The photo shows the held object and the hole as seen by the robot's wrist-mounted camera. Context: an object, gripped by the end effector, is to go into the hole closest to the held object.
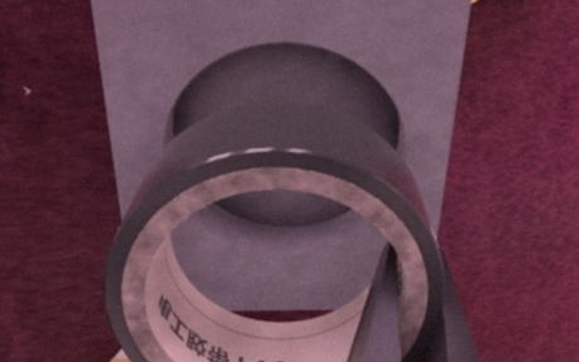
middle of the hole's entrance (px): (287, 158)
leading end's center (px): (282, 235)
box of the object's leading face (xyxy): [134, 99, 423, 346]
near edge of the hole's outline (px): (291, 42)
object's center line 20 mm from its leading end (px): (278, 297)
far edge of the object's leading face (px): (278, 346)
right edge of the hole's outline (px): (405, 163)
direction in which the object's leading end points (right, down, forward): [-0.08, -0.43, 0.90]
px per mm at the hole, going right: 4.2
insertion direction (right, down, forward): [-0.08, -0.48, 0.87]
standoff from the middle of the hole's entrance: 30.6 mm
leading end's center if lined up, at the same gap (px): (284, 232)
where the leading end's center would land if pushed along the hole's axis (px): (285, 160)
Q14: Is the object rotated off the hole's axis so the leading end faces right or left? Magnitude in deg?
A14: right, 0.6°
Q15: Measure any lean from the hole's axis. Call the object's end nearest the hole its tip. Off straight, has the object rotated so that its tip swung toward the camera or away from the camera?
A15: Away from the camera
